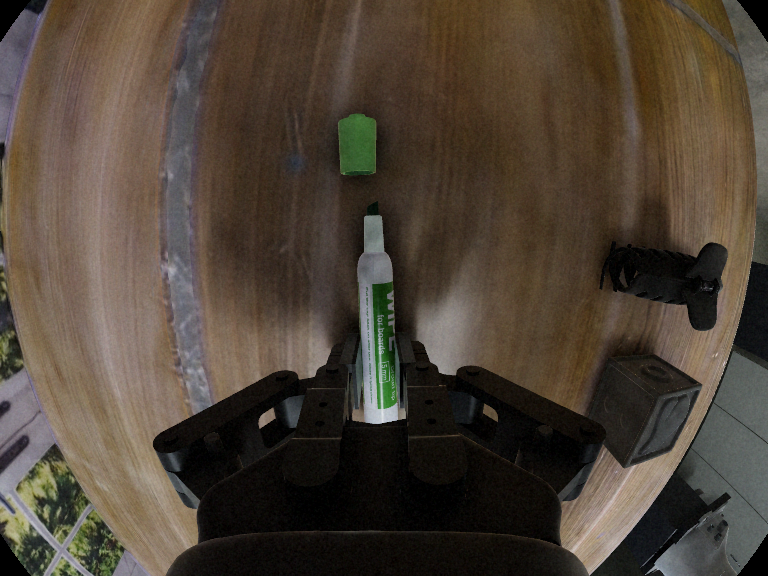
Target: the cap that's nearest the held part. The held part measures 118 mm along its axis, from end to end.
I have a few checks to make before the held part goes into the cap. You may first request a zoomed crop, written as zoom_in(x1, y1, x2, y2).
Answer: zoom_in(310, 140, 430, 260)
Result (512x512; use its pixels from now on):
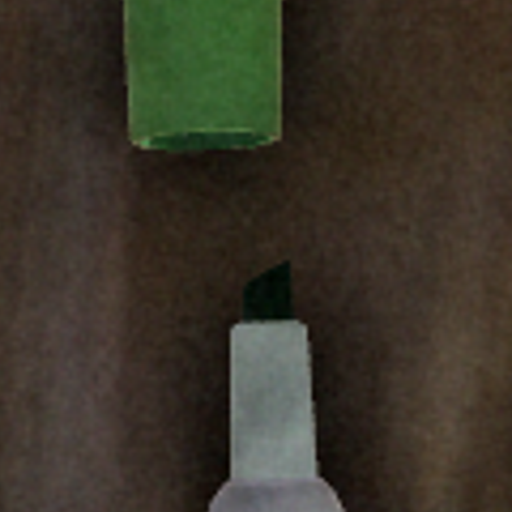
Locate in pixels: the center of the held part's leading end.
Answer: (274,261)
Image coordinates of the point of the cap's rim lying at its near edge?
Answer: (204,131)
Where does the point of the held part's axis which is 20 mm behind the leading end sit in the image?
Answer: (281,449)
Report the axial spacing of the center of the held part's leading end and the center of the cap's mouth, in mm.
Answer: 12.9 mm
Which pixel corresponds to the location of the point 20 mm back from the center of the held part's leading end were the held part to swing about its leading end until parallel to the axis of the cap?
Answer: (280,448)
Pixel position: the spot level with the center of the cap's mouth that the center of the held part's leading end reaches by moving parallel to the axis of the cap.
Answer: (271,141)
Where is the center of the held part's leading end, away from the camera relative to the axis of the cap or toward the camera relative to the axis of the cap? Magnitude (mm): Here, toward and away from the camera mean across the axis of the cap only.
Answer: Unclear from this view: probably between 7.0 mm toward and 7.0 mm away. I'd look again from closer, or from another side.
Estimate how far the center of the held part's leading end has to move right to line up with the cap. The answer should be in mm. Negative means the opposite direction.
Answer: -6.8
